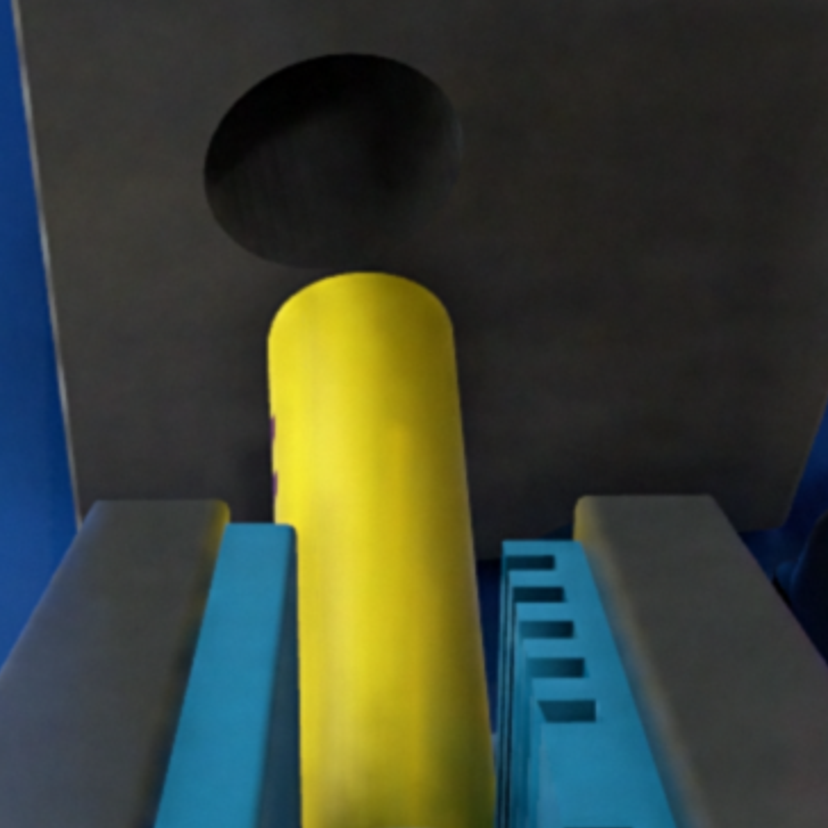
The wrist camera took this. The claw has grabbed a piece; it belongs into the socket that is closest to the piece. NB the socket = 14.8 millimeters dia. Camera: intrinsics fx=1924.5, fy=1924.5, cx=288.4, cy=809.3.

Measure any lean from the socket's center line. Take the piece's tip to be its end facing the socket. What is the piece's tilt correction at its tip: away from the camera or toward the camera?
The tip needs 3° away from the camera.
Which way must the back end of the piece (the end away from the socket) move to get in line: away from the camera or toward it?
Toward it
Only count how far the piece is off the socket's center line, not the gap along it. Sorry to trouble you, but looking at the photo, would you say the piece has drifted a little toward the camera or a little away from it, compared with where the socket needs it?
away
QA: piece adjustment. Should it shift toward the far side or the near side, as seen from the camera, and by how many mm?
Near side, 4 mm
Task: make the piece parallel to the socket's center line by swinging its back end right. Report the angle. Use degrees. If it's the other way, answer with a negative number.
7
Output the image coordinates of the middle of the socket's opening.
[333, 167]
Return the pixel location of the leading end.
[359, 332]
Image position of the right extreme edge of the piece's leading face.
[451, 317]
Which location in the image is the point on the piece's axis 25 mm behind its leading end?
[385, 719]
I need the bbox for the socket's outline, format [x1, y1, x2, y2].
[203, 53, 463, 268]
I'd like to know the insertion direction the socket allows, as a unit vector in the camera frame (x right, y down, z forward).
[-0.14, -0.84, 0.52]
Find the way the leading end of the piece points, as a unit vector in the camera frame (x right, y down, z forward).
[-0.03, -0.89, 0.46]
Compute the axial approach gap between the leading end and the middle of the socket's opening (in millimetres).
9 mm
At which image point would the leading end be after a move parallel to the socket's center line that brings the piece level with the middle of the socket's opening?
[334, 223]
